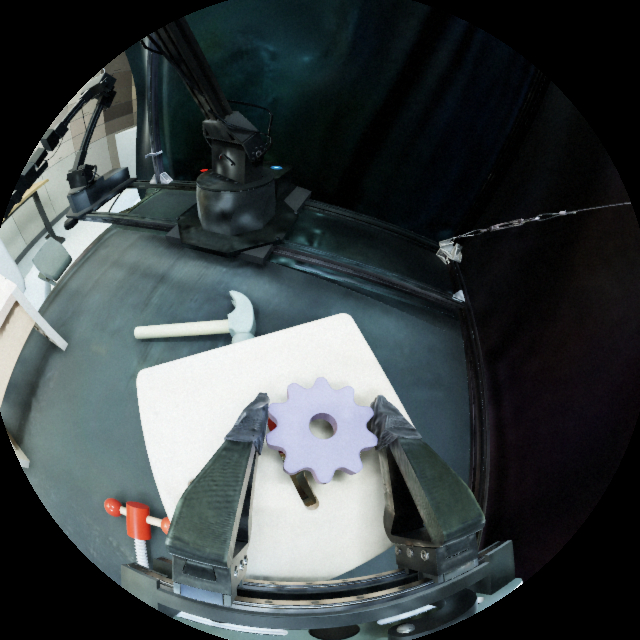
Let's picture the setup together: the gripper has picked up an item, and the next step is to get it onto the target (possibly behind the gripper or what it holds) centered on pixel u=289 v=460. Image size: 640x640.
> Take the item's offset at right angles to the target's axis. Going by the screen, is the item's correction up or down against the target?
The correction is down on the screen.
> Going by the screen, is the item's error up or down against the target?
The error is up on the screen.
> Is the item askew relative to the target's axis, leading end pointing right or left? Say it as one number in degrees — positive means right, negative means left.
+2
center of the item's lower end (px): (320, 431)
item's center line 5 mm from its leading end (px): (322, 428)
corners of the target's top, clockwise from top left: (134, 369), (348, 310), (452, 499), (219, 609)
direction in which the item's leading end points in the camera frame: [-0.15, 0.71, 0.69]
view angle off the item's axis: 20 degrees
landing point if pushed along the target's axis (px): (317, 433)
